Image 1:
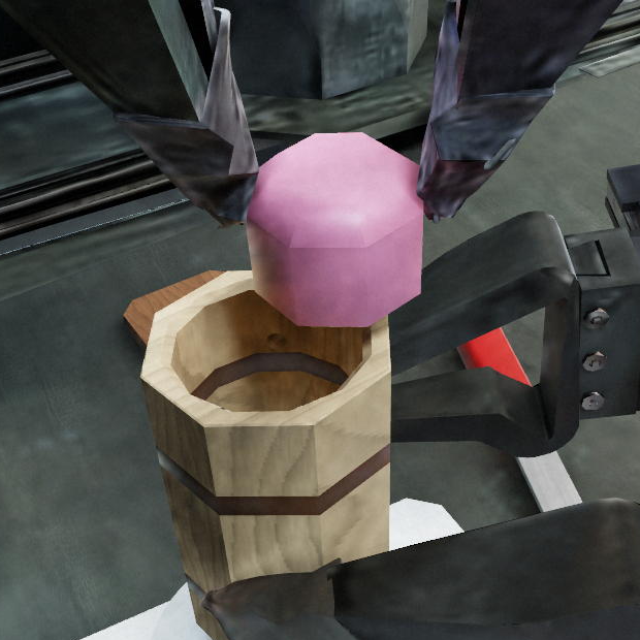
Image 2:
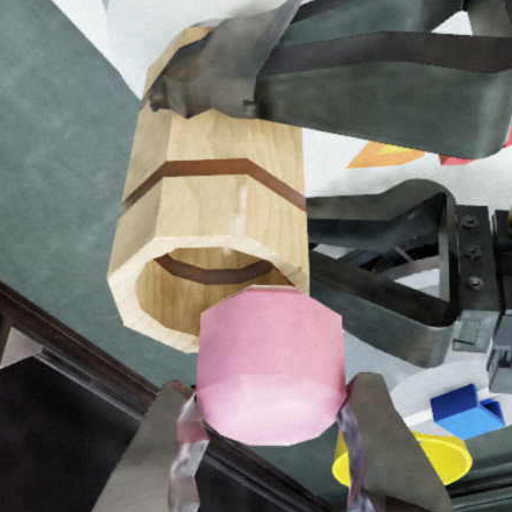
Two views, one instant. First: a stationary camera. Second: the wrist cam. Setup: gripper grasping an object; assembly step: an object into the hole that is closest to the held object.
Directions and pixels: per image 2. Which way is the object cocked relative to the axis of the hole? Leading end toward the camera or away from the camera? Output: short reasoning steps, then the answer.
If it were straight, the object would be seen about 54° from end-on
It's seen about 60° from end-on
Its back end leans 60 - 54 = 6° away from the camera, so its leading end points toward the camera
=> Toward

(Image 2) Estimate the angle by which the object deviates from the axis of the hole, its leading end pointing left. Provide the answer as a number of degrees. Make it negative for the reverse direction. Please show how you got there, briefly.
Leading end at (270, 308)
20 mm back along its center line: (270, 402)
If it were straight, that would be at (270, 397)
The difference has a component of 0.4 px left
At about 5.42 px/mm, that's 0.4 / 5.42 = 0.1 mm
Its back end leans asin(0.1 / 20) = 0° that way
=> 0

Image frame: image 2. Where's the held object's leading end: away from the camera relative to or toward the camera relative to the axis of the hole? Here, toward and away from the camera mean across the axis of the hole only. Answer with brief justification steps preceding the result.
Image 2: leading end at (270, 308), hole at (211, 301)
Image 1: leading end at (340, 289), hole at (265, 341)
Let g be the gap along the axis, d the offset away from image 2's camera, and s the offset to the right in image 2
s ≈ 12.4 mm
In image 2 it looks 0.8 mm out along the axis: 0.81 g + 0.59 d - 0.03 s = 0.8
In image 1 it looks 7.4 mm out along the axis: 0.78 g - 0.61 d - 0.13 s = 7.4
Solving: g = 6.3 mm, d = -6.7 mm
=> Toward
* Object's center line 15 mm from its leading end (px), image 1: (336, 219)
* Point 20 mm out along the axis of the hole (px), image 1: (255, 243)
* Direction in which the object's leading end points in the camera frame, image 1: [0.13, 0.66, 0.74]
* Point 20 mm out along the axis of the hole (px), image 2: (206, 383)
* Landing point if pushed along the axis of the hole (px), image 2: (270, 283)
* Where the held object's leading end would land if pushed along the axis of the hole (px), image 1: (340, 319)

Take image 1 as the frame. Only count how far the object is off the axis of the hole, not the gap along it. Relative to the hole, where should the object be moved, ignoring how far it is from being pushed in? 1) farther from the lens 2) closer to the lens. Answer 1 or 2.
2

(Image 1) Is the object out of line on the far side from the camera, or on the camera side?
On the far side from the camera, 4.6 mm.
